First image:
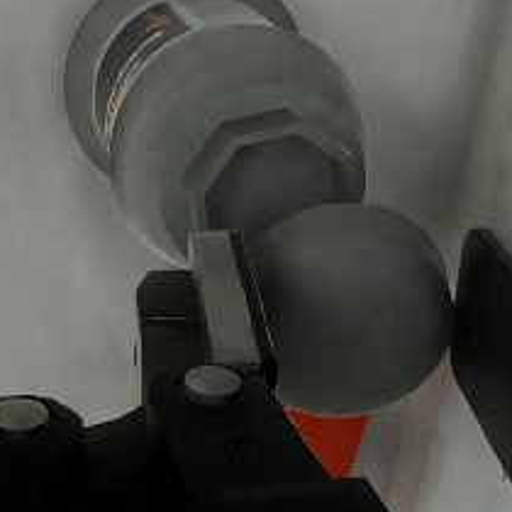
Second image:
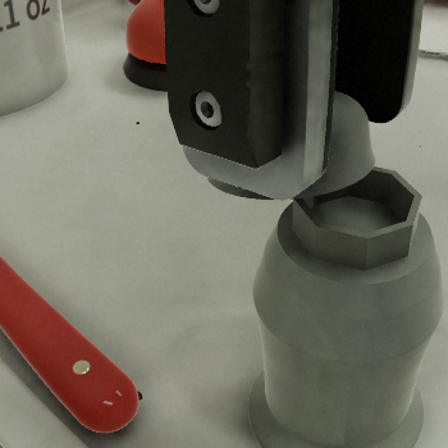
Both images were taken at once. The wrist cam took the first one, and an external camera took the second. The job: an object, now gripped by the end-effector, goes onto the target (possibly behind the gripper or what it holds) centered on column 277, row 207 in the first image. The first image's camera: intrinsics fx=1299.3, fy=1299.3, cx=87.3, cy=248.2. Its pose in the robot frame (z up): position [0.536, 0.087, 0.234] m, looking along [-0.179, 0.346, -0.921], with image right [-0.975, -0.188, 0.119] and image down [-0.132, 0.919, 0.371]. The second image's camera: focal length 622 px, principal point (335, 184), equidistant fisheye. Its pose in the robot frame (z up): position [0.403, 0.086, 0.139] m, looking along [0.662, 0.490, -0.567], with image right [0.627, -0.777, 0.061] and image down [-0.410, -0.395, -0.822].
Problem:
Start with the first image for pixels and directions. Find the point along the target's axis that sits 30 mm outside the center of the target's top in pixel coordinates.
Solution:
(344, 296)
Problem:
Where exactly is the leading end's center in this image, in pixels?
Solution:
(335, 298)
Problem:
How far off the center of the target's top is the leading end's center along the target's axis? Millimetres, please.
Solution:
7.3 mm
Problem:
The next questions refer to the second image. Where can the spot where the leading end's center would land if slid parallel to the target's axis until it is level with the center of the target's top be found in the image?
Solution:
(289, 195)
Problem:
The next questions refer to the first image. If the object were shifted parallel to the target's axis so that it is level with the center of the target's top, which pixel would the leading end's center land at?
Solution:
(320, 277)
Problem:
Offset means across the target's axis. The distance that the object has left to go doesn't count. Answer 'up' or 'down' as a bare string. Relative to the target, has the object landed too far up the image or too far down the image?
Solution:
down
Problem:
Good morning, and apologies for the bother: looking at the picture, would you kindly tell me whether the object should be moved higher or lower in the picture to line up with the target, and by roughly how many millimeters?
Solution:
Higher, by 10.8 mm
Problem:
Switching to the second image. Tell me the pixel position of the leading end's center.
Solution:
(290, 162)
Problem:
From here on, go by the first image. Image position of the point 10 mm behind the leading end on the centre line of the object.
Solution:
(349, 343)
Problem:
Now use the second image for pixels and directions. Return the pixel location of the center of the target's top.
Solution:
(358, 196)
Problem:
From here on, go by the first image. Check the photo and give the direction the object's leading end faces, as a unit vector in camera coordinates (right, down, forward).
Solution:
[-0.02, -0.54, 0.84]
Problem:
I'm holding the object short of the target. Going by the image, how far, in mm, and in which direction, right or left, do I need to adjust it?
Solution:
6.7 mm, left
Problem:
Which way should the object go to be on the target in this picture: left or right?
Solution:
left
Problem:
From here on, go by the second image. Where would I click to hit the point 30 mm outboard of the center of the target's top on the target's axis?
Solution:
(373, 43)
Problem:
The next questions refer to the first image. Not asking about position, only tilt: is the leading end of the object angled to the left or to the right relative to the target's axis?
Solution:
Right
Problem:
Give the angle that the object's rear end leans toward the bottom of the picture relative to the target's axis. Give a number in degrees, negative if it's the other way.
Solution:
+10
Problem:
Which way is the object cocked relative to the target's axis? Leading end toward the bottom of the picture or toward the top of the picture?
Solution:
Up
